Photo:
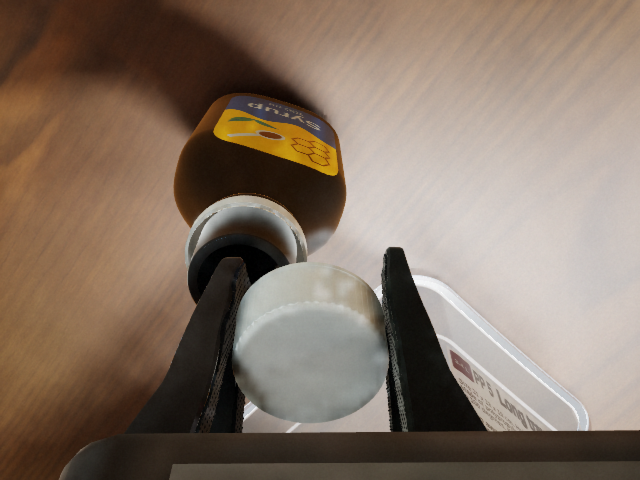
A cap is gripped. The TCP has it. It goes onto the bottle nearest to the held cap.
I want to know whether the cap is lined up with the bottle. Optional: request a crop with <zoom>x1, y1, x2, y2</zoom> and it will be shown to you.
<zoom>150, 80, 530, 460</zoom>
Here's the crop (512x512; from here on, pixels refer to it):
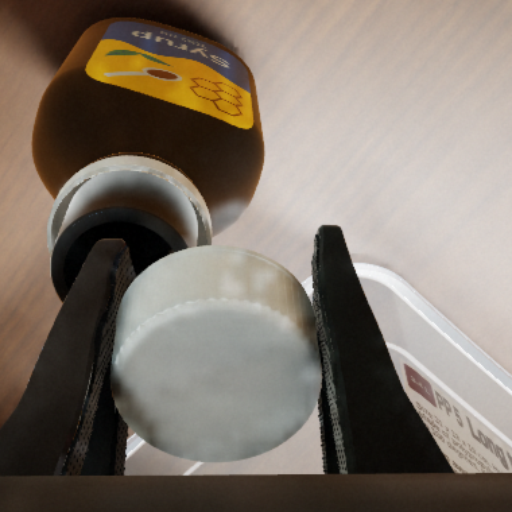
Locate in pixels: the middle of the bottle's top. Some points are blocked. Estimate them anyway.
(122, 273)
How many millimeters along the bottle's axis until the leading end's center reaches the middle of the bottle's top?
16.8 mm
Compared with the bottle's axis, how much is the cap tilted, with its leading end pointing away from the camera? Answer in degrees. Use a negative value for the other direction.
-4
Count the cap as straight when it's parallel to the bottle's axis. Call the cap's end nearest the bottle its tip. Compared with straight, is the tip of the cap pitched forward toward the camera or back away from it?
The tip is pitched forward toward the camera.
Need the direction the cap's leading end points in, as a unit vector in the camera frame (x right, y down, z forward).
[-0.02, -0.49, 0.87]
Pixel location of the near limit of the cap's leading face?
(229, 245)
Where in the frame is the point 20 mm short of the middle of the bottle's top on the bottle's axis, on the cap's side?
(108, 337)
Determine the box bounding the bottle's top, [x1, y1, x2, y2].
[48, 208, 194, 335]
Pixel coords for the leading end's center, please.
(215, 329)
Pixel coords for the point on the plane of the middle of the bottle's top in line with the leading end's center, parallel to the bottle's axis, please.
(217, 276)
